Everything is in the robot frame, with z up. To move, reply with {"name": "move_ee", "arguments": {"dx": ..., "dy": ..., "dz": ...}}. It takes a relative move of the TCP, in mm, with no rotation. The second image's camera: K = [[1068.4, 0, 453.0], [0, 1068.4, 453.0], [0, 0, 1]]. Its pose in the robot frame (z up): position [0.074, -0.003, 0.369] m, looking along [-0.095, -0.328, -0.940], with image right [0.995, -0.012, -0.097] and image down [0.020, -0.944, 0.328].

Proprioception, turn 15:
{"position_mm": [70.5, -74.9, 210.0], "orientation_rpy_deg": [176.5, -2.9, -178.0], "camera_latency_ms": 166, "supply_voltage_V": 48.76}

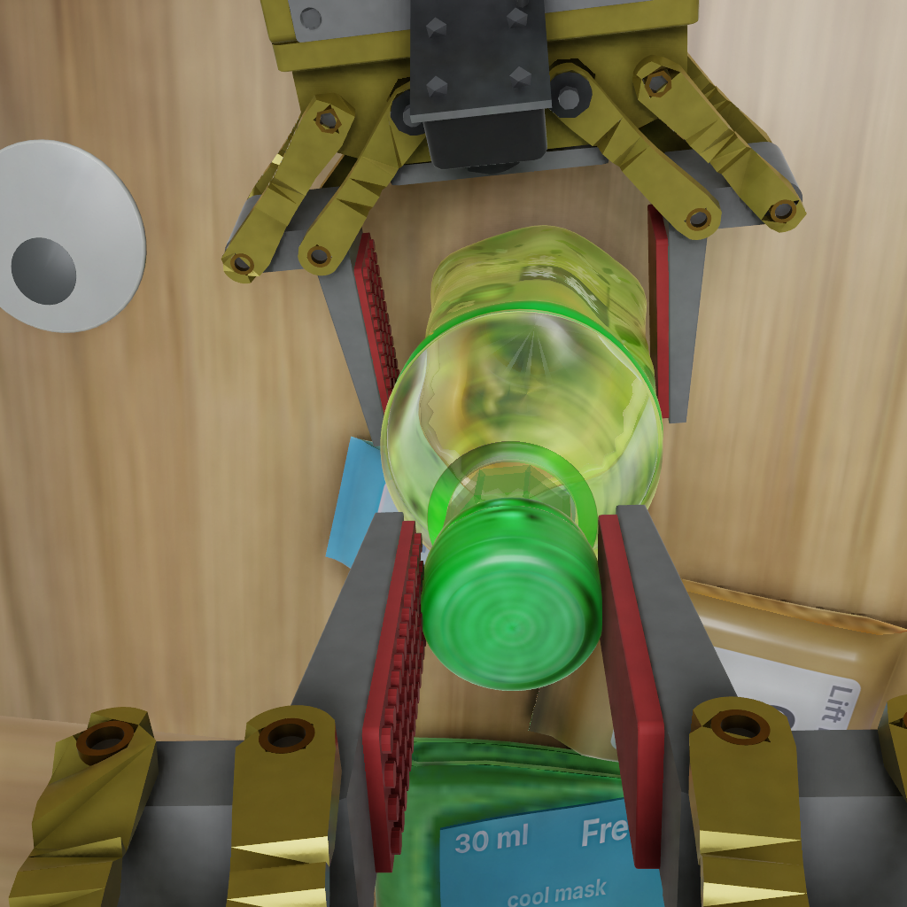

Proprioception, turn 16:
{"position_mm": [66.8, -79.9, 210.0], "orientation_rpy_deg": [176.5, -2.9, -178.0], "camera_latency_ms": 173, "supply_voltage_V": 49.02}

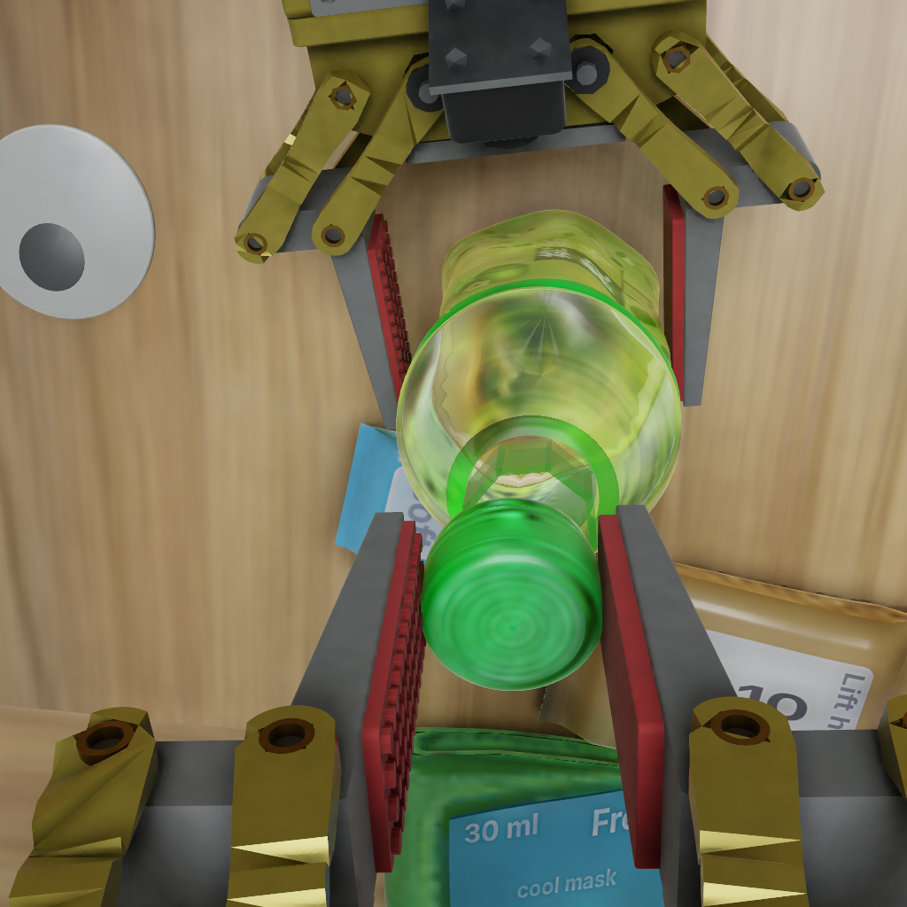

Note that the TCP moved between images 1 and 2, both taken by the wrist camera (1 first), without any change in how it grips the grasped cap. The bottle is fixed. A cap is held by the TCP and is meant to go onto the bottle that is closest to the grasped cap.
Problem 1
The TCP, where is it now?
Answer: [66.8, -79.9, 210.0]

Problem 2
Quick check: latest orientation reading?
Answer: [176.5, -2.9, -178.0]

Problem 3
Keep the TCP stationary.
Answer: {"name": "move_ee", "arguments": {"dx": 0.0, "dy": 0.0, "dz": 0.0}}
